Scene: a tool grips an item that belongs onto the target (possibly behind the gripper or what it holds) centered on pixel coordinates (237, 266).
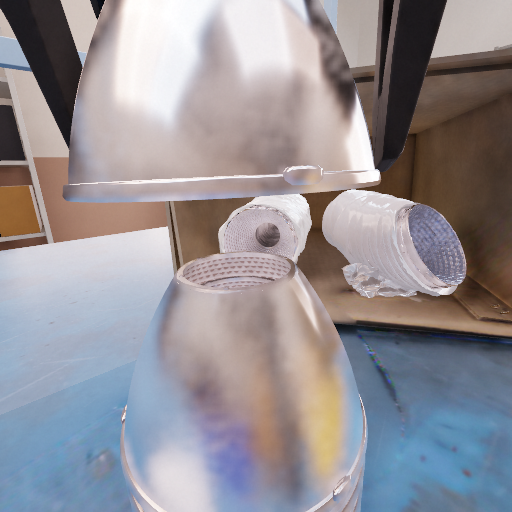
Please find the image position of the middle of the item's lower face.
(229, 188)
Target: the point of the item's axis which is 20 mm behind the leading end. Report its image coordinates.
(222, 101)
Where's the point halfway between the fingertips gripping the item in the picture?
(226, 175)
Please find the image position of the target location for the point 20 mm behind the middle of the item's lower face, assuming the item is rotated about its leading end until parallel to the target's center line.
(223, 101)
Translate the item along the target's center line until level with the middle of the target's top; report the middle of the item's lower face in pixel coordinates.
(233, 263)
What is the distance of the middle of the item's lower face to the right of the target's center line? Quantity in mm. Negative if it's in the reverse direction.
-0.9
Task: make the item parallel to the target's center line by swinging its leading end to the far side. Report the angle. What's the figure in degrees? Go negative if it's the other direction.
1
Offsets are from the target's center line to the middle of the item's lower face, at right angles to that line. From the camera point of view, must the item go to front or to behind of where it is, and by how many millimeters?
To front, 2.7 mm
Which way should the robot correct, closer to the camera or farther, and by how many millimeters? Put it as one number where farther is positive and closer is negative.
-2.7 mm
